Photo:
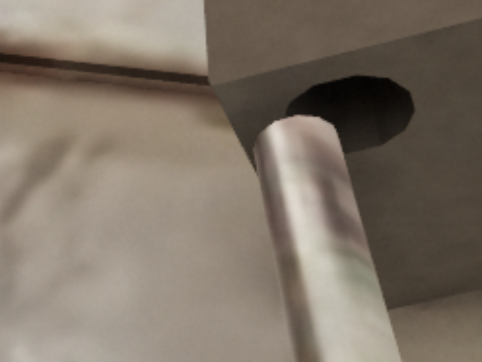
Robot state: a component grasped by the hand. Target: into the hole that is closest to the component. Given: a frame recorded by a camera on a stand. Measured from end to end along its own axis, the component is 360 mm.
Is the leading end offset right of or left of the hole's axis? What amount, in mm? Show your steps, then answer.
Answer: Leading end at (296, 143), hole at (348, 116)
Gap along the axis ≈ 5.3 mm
Pushed straight in, it lands at (291, 103)
Its miss has a component of 54.6 px left
Scale that way ≈ 8.78 px/mm
Offset = 54.6 / 8.78 = 6.2 mm
Final answer: left, 6.2 mm
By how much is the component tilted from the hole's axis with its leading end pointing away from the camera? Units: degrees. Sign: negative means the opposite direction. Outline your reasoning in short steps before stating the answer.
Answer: If it were straight, the component would be seen about 55° from end-on
It's seen about 51° from end-on
Its tail end leans 55 - 51 = 4° toward the camera, so its leading end points away from the camera
Final answer: 4
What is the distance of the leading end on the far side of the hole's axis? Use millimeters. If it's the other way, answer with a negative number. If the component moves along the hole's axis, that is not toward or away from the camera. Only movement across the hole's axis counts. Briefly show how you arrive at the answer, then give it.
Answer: Leading end at (296, 143), hole at (348, 116)
Gap along the axis ≈ 5.3 mm
Pushed straight in, it lands at (291, 103)
Its miss has a component of 22.2 px toward the camera
Scale that way ≈ 5.3 px/mm
Offset = 22.2 / 5.3 = 4.2 mm
Final answer: -4.2
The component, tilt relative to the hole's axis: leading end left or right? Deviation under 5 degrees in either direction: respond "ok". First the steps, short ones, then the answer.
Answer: Leading end at (296, 143)
10 mm back along its center line: (308, 222)
If it were straight, that would be at (308, 226)
The difference has a component of 0.9 px right
At about 9.94 px/mm, that's 0.9 / 9.94 = 0.1 mm
Its tail end leans asin(0.1 / 10) = 1° that way, so its leading end points left
Final answer: ok
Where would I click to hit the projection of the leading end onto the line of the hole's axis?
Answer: (356, 155)
